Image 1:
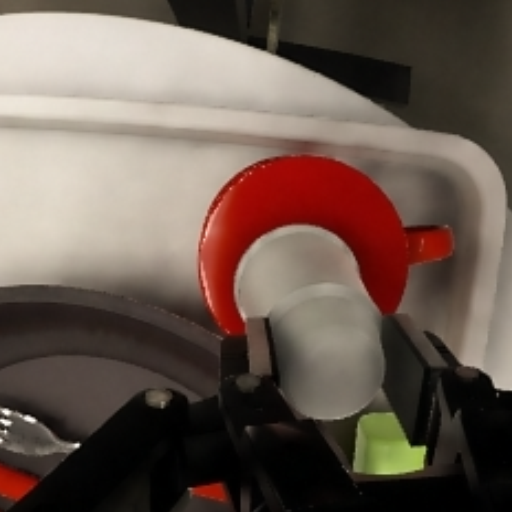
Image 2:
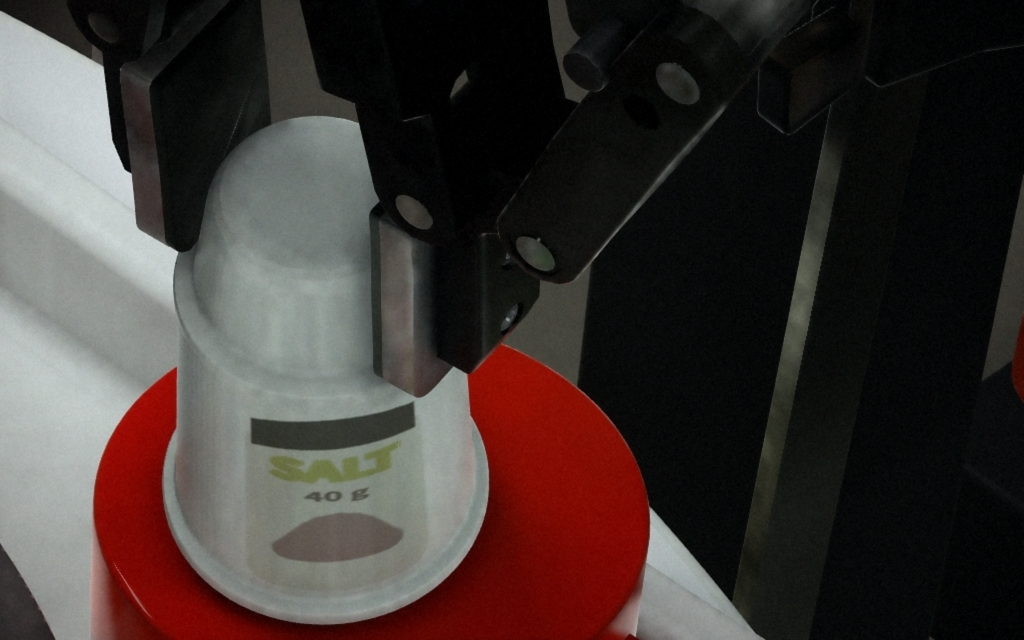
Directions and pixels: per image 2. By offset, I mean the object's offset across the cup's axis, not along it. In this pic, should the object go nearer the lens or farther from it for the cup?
Farther
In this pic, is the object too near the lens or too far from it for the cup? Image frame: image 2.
Too near
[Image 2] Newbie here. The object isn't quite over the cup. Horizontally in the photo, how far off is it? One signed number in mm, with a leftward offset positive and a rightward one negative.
+6.9 mm
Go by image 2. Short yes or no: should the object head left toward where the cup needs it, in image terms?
No
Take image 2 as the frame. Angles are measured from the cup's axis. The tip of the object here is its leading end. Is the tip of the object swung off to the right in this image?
Yes.
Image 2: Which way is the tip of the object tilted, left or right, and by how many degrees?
Right, 3 degrees
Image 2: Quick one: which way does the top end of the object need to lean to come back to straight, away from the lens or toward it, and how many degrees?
Away from the lens, 13°
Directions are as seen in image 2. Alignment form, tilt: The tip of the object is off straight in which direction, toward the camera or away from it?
The tip is off straight by 13° away from the camera.
